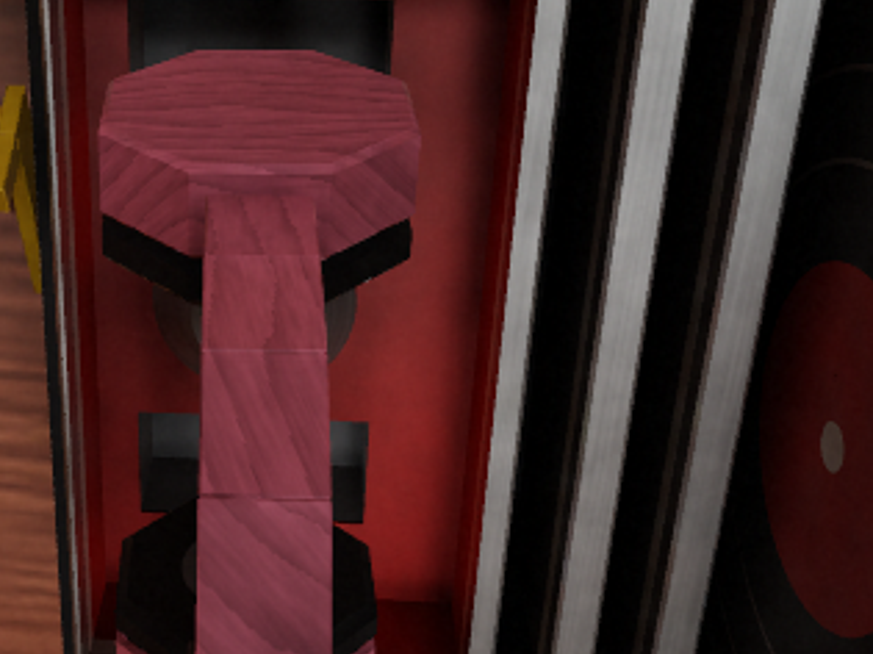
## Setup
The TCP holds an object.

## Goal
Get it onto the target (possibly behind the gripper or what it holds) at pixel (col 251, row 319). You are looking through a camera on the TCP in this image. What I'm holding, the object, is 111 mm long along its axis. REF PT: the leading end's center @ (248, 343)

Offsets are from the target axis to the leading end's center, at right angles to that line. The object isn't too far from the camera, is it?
No, it isn't.
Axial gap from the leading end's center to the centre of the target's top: 12.3 mm
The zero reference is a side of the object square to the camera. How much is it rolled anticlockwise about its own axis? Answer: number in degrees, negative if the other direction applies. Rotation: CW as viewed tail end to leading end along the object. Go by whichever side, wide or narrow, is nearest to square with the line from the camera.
-2
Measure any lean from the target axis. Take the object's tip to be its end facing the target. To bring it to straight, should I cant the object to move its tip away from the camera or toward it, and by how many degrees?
Tip away from the camera, 3°
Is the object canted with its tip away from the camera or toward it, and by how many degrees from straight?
Tip toward the camera, 3°
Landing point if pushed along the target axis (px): (251, 311)
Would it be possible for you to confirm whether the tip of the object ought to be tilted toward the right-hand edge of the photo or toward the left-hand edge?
It ought to be tilted toward the right-hand edge.
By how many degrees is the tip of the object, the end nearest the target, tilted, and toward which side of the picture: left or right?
4° to the left
